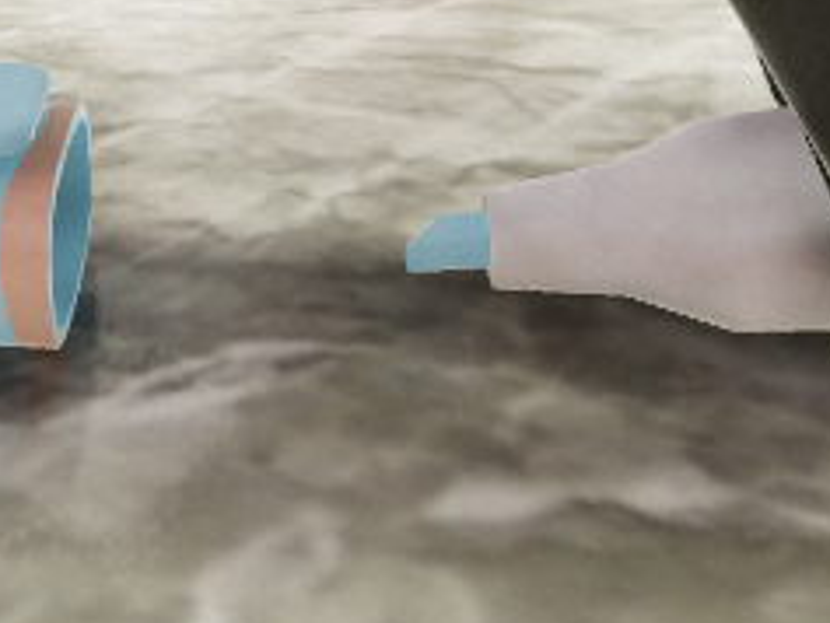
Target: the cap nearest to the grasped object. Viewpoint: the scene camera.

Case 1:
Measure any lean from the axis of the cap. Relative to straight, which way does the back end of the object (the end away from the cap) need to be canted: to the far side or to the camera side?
Far side
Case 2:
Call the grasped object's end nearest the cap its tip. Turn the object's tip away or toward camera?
toward
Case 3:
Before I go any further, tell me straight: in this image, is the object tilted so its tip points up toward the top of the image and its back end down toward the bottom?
No
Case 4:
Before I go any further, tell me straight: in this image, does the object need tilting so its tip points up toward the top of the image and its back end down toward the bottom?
Yes
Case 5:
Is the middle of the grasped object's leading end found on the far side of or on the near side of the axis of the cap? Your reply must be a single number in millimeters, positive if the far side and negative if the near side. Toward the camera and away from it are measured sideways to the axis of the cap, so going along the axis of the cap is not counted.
1.6
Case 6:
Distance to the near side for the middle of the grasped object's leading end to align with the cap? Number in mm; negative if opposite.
1.6
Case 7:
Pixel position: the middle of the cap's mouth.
(72, 220)
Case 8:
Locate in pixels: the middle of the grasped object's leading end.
(405, 250)
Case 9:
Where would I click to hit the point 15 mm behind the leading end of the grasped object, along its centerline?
(621, 234)
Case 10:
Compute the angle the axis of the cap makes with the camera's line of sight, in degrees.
82
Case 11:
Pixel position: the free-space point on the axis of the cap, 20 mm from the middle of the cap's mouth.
(330, 227)
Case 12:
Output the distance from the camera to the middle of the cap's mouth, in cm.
9.2 cm
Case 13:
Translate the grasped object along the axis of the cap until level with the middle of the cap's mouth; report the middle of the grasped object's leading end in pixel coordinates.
(74, 240)
